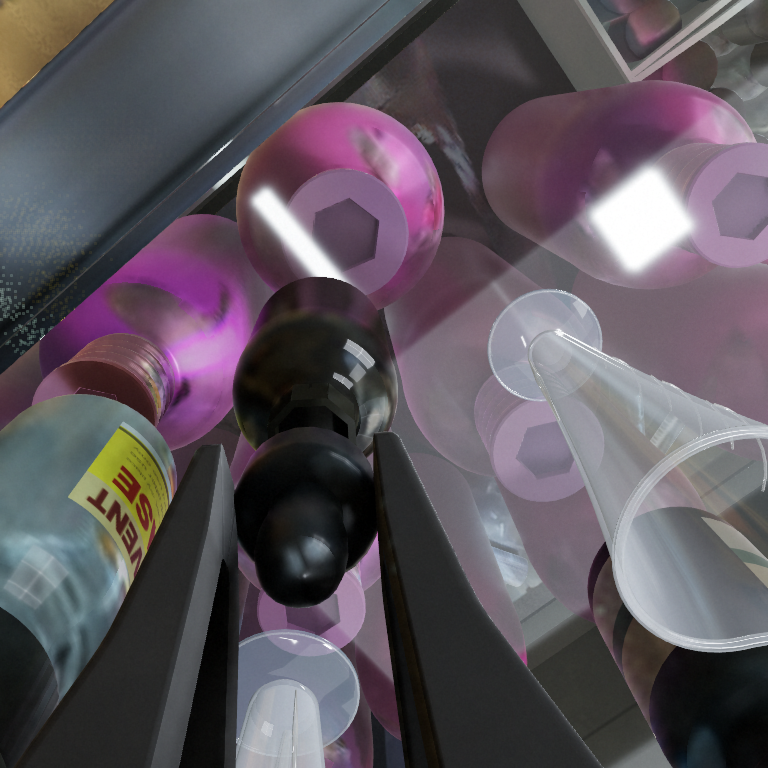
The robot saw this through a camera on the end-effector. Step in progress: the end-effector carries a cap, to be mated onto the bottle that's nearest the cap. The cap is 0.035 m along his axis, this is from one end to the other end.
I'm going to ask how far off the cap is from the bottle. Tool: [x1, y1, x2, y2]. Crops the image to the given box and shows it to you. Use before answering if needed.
[70, 350, 470, 750]
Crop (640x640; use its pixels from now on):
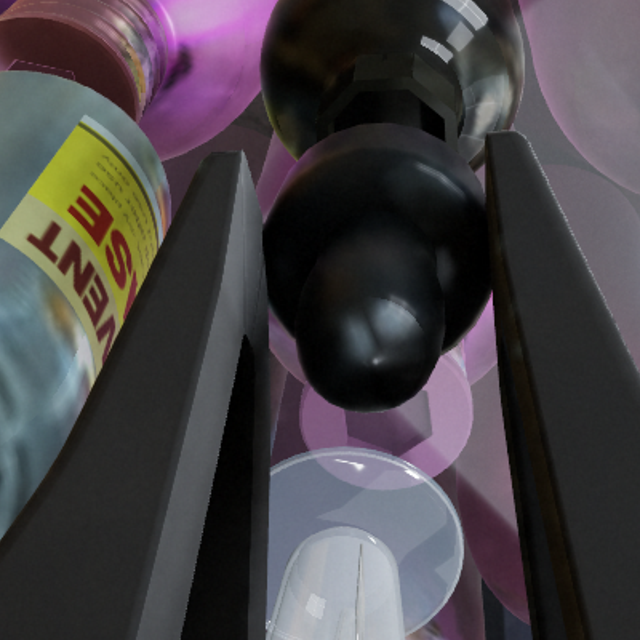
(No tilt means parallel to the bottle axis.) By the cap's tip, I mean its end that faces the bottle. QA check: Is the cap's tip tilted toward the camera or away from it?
The tip is tilted 9° away from the camera.
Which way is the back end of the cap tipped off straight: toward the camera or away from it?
The back end is tipped toward the camera.
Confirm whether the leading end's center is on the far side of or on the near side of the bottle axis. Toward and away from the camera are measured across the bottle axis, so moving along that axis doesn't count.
Far side
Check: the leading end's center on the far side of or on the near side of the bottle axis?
Far side
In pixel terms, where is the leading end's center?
(382, 226)
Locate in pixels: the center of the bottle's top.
(387, 144)
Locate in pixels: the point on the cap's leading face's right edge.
(490, 234)
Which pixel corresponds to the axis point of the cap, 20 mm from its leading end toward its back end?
(374, 294)
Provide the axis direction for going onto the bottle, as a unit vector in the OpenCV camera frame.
[-0.06, -0.30, 0.95]
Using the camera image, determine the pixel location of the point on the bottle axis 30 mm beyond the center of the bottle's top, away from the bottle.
(378, 266)
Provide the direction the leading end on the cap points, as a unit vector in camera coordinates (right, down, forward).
[-0.06, -0.16, 0.99]
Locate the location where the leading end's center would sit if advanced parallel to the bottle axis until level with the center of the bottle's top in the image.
(387, 157)
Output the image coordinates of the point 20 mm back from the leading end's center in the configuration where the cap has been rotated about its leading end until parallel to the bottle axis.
(374, 327)
